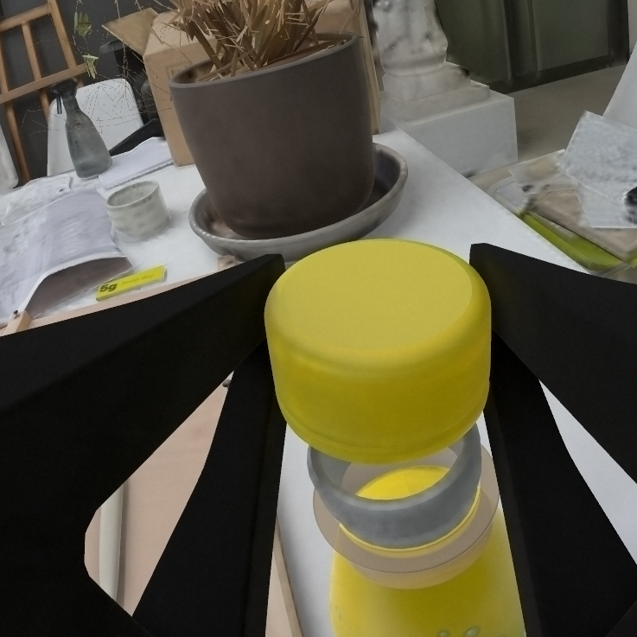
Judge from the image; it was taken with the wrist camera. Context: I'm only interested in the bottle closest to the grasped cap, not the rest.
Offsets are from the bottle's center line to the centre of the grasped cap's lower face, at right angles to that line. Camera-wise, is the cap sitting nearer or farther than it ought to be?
farther
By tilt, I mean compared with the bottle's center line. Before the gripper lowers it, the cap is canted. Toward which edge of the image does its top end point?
Right
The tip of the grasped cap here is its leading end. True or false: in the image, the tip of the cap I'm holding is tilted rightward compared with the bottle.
False
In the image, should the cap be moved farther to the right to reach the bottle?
No
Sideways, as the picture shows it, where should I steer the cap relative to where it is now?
Further left
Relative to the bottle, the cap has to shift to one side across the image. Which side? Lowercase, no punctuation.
left
